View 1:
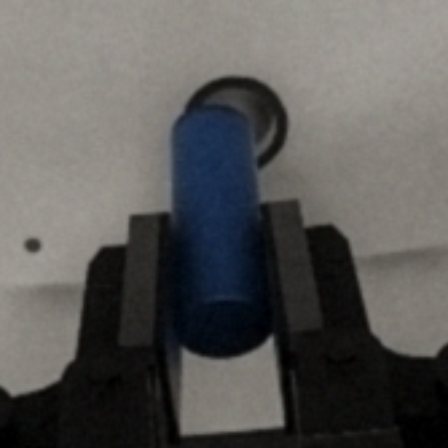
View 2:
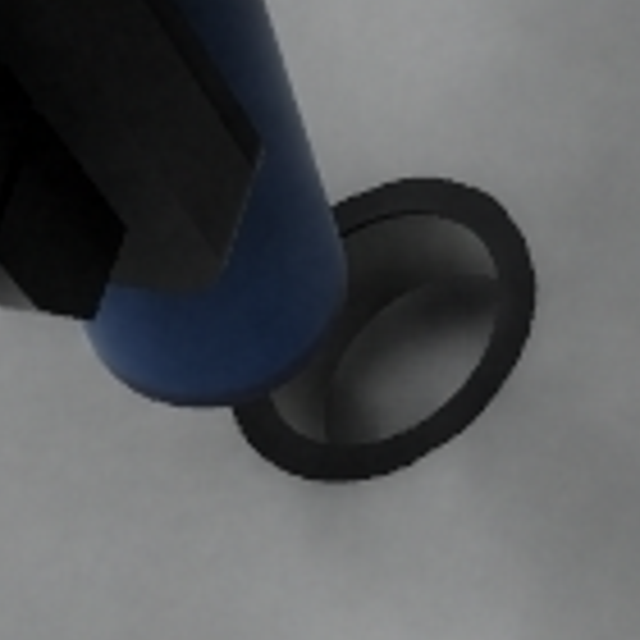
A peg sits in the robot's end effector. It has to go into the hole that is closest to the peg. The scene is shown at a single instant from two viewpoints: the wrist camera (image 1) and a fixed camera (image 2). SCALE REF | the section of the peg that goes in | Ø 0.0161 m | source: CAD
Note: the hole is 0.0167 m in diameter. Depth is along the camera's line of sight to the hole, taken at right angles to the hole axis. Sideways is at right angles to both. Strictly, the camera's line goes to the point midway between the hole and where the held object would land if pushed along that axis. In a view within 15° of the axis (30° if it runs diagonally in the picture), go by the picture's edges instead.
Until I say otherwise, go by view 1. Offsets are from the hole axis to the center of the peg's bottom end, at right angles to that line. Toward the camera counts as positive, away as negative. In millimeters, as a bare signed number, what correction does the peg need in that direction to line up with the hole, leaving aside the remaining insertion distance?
-2.9
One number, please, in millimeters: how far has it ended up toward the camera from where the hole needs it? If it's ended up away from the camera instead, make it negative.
+2.9 mm
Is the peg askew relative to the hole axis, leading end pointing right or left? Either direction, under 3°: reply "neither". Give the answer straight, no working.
neither
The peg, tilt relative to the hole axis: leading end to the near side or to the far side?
near side
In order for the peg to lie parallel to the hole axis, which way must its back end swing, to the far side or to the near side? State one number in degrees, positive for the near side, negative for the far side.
21
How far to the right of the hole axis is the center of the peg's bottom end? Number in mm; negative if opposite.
-4.7
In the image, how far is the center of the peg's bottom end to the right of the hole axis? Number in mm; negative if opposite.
-4.7
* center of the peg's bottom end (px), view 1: (211, 134)
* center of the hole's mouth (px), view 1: (234, 126)
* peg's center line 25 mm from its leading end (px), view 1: (217, 223)
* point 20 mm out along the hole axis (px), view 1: (237, 160)
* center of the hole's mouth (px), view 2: (378, 326)
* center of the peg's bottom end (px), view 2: (215, 290)
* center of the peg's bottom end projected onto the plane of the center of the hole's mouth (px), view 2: (316, 388)
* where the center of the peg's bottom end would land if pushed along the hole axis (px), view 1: (211, 114)
